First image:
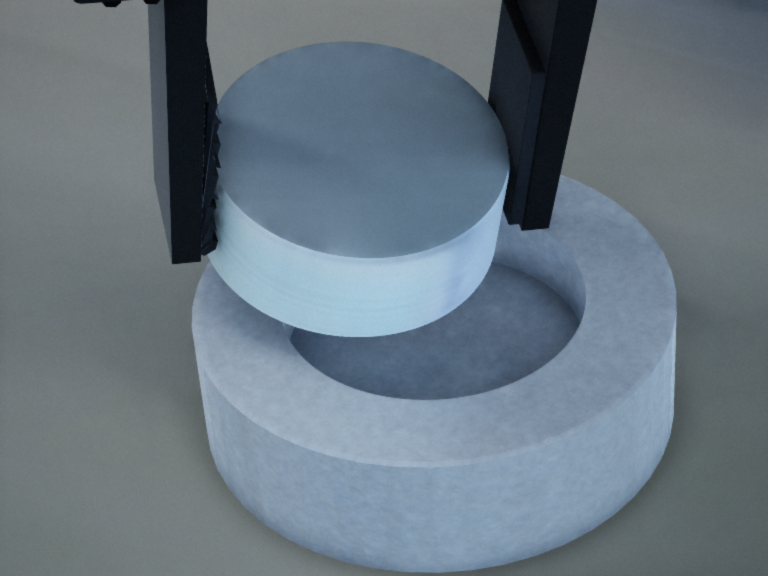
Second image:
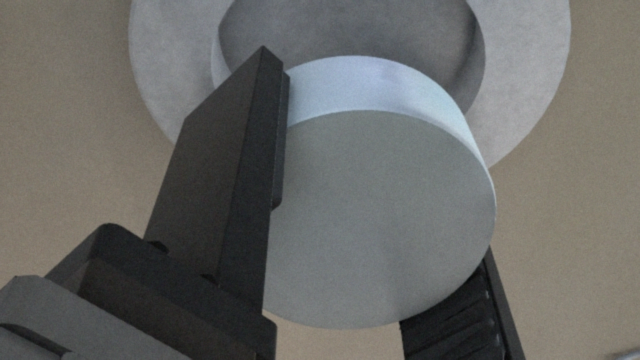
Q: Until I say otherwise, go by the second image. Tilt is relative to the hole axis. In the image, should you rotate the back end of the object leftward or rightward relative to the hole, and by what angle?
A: Leftward, 4°
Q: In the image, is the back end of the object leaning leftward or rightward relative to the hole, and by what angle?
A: Rightward, 4°
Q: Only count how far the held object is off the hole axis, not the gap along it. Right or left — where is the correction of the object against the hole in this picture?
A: Right
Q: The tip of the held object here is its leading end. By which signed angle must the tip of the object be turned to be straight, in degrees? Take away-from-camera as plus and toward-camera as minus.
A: -12°
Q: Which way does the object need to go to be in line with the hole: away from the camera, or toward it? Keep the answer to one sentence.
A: It needs to go toward the camera.
